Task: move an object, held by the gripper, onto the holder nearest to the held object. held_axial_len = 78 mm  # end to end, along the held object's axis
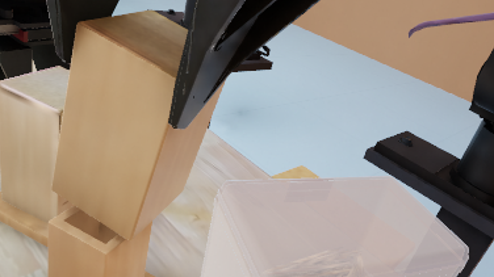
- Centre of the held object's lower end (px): (122, 190)
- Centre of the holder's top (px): (103, 218)
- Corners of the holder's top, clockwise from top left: (46, 221), (100, 187), (154, 215), (106, 255)
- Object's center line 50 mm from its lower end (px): (147, 101)
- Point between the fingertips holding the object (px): (112, 91)
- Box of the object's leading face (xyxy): [49, 148, 184, 242]
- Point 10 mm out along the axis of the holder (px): (105, 200)
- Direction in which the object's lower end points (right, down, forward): [-0.38, 0.78, 0.49]
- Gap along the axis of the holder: 7.0 mm
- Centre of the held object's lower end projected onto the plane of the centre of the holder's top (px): (121, 202)
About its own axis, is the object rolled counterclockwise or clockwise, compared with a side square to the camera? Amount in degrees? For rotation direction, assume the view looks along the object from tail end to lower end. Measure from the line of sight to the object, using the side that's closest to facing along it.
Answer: Clockwise, 28.2°
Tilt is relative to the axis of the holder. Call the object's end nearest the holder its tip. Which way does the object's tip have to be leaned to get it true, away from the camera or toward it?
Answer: Toward
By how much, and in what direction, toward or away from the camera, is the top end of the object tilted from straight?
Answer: 7.1° toward the camera
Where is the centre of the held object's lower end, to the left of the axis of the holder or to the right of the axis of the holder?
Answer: Right
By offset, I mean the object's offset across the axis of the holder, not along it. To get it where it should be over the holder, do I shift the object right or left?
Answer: left
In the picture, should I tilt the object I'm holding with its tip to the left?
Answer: No
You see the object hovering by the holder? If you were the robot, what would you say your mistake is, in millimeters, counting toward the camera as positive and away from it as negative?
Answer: -11.7 mm
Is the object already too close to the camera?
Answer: No
